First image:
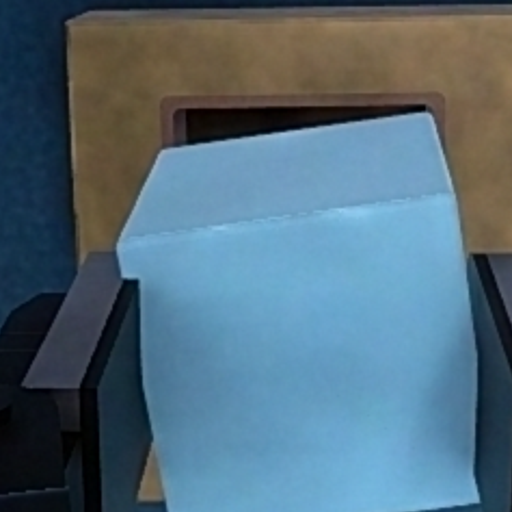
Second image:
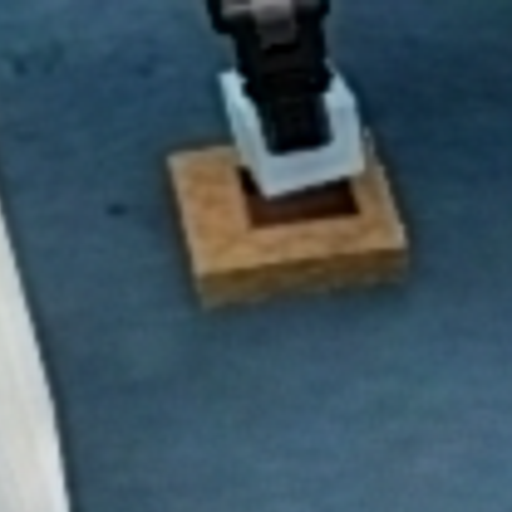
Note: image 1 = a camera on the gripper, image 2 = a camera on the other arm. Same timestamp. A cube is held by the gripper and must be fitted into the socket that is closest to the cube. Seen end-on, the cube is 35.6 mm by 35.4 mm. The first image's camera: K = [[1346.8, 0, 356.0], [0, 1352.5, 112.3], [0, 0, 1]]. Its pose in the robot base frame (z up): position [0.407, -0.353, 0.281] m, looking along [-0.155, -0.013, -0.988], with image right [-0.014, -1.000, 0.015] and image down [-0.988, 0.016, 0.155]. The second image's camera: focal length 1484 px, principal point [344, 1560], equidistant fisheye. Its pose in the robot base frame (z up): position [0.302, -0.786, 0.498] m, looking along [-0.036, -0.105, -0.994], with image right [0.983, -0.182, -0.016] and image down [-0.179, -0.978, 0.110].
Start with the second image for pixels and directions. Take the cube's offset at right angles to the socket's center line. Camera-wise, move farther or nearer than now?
Farther
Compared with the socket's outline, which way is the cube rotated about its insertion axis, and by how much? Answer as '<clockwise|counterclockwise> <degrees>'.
counterclockwise 7
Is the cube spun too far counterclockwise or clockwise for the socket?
Counterclockwise
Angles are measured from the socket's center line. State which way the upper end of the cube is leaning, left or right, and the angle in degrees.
Left, 5 degrees
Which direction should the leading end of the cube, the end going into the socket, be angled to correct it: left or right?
left
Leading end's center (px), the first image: [315, 257]
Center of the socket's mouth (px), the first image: [305, 232]
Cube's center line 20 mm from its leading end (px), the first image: [312, 316]
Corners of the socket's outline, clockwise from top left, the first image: [172, 108], [432, 104], [434, 353], [181, 358]
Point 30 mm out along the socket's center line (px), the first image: [300, 291]
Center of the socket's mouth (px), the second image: [297, 190]
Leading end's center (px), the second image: [299, 156]
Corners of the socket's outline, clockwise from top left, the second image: [236, 167], [339, 153], [359, 214], [252, 228]
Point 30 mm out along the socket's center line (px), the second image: [293, 134]
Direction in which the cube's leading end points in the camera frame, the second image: [0.10, -0.12, 0.99]
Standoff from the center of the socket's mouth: 19.5 mm
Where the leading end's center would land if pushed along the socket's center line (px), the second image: [302, 192]
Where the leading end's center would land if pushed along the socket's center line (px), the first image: [317, 222]
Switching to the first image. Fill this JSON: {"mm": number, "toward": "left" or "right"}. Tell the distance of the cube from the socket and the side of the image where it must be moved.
{"mm": 1.7, "toward": "left"}
